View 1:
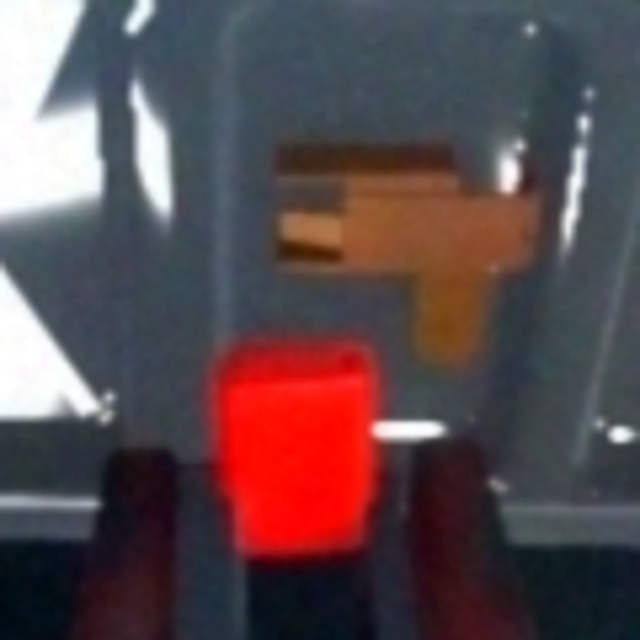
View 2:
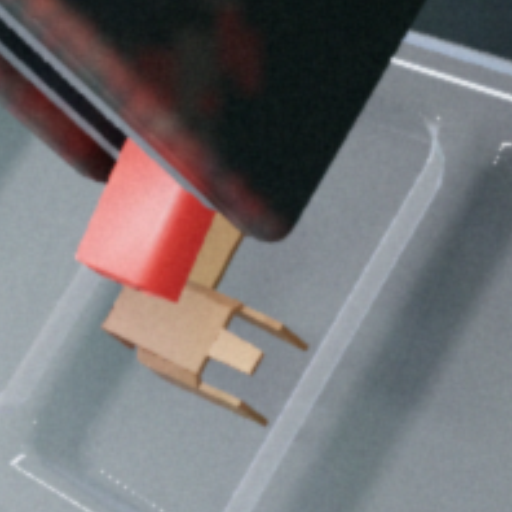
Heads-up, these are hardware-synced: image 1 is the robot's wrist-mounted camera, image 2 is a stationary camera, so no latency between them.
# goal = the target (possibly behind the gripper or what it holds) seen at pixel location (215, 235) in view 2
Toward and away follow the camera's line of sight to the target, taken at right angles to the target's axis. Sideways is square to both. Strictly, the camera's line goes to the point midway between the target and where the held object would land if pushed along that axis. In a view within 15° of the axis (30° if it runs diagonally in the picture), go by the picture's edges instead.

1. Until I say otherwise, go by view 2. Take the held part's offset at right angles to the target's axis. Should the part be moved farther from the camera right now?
Yes
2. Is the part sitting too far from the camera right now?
No
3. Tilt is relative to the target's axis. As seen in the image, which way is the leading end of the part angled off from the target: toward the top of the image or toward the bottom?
top
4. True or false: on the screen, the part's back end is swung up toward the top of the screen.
False
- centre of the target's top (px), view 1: [449, 316]
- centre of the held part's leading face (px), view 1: [295, 427]
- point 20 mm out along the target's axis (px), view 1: [490, 545]
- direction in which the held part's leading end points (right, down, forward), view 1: [-0.08, -0.53, 0.84]
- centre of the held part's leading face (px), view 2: [179, 218]
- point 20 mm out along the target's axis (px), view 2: [53, 103]
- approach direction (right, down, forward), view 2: [0.63, 0.56, 0.54]
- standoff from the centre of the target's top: 13.7 mm
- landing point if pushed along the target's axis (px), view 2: [290, 308]
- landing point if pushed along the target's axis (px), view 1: [290, 280]
